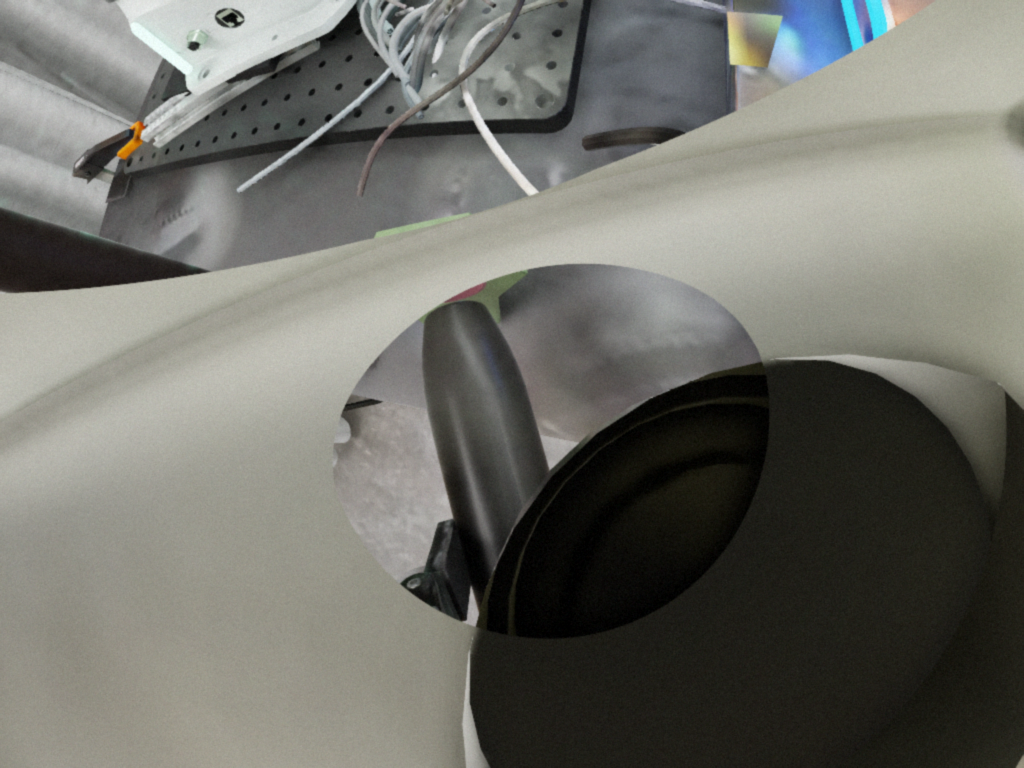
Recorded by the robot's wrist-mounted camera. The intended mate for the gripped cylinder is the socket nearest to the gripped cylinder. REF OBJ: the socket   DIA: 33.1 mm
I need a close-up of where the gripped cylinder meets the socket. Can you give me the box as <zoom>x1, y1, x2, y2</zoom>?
<zoom>250, 210, 660, 620</zoom>
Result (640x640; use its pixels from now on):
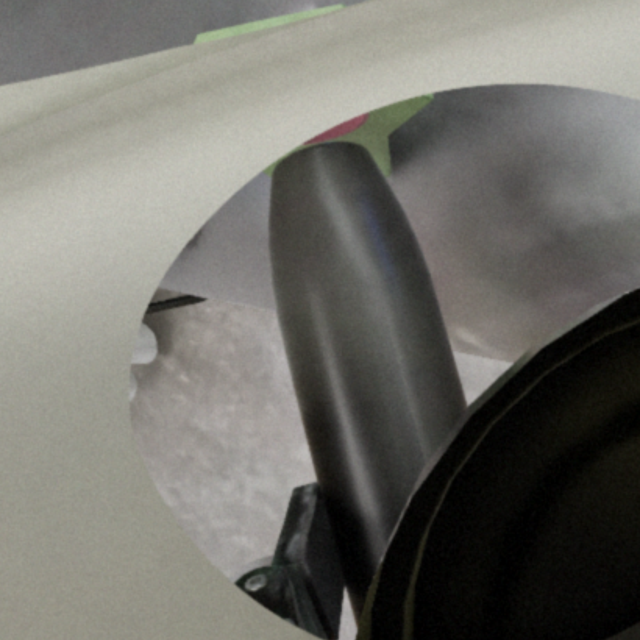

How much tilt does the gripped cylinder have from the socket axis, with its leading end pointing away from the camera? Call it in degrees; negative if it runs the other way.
4

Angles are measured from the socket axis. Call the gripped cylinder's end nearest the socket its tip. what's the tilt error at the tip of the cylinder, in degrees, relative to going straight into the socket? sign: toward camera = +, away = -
-4°

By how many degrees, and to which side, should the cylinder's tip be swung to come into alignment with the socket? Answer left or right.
5 degrees, right

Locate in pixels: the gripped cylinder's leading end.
(319, 159)

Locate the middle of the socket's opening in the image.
(302, 124)

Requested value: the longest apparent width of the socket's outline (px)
125 px

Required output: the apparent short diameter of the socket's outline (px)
41 px

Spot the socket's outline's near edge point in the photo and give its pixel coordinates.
(298, 102)

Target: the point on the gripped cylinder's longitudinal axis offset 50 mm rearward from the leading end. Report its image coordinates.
(368, 351)

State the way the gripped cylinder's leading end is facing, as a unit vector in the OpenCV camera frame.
[-0.26, -0.95, 0.19]

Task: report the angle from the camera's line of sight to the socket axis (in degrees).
71°

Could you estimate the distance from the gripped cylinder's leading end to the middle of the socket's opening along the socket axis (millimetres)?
10 mm

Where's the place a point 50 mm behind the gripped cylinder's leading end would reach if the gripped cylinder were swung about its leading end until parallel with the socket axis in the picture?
(348, 356)

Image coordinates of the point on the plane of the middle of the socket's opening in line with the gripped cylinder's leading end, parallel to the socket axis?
(313, 120)

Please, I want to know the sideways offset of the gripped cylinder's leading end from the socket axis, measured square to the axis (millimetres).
4 mm

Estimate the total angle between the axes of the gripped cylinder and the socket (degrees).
7°
